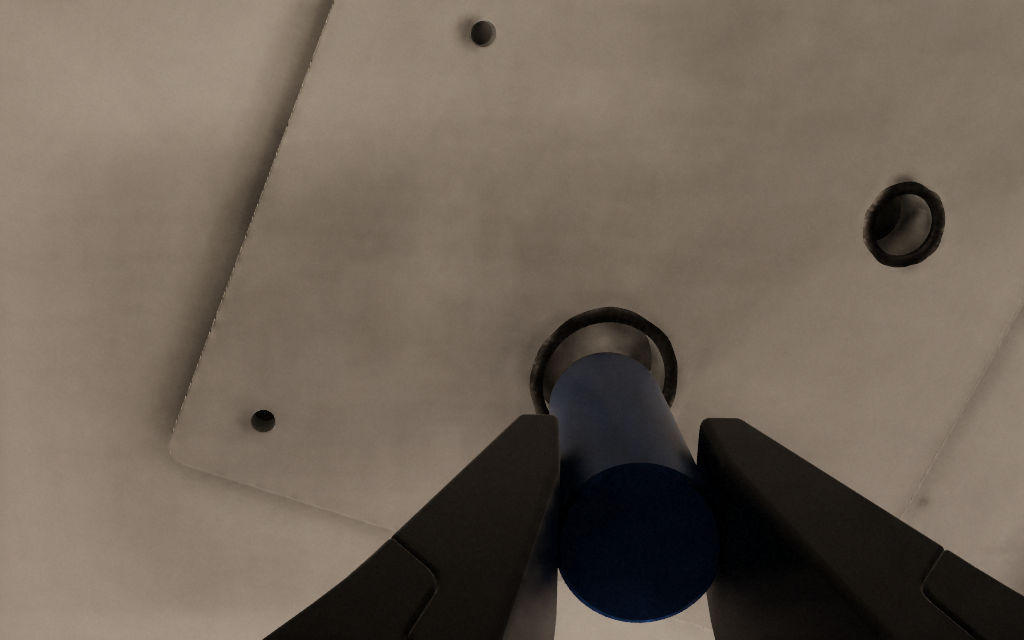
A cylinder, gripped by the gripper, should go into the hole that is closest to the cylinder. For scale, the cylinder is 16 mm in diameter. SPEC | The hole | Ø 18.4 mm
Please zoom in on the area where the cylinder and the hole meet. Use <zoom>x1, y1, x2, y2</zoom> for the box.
<zoom>440, 200, 880, 640</zoom>
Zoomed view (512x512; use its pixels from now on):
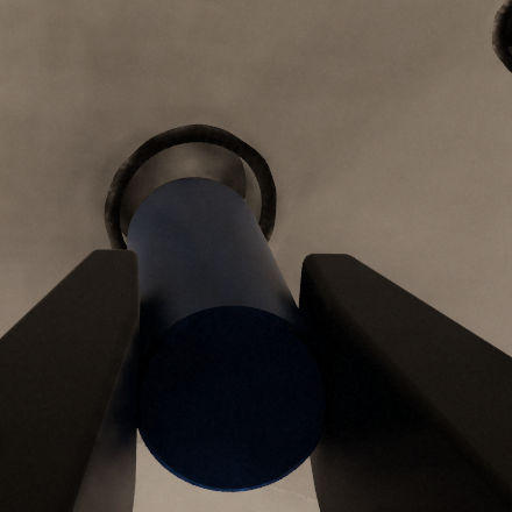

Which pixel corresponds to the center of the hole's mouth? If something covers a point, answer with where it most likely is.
[191, 212]

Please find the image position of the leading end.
[193, 240]

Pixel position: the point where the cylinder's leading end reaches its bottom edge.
[191, 303]

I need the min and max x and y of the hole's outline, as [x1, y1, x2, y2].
[119, 142, 263, 279]

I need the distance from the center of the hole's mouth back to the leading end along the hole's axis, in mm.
7.1 mm

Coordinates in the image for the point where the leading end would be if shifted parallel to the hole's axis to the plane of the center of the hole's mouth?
[180, 219]

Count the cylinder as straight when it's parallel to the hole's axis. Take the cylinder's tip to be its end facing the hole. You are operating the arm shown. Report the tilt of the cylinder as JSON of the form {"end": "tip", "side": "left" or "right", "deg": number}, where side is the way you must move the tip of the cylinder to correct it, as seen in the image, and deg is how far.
{"end": "tip", "side": "left", "deg": 9.6}

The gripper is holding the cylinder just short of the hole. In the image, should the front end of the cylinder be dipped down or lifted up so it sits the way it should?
up

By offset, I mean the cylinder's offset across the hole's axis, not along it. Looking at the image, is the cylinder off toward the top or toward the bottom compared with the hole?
It's off toward the bottom of the image.

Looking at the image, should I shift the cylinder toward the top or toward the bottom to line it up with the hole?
Shift it toward the top of the image.
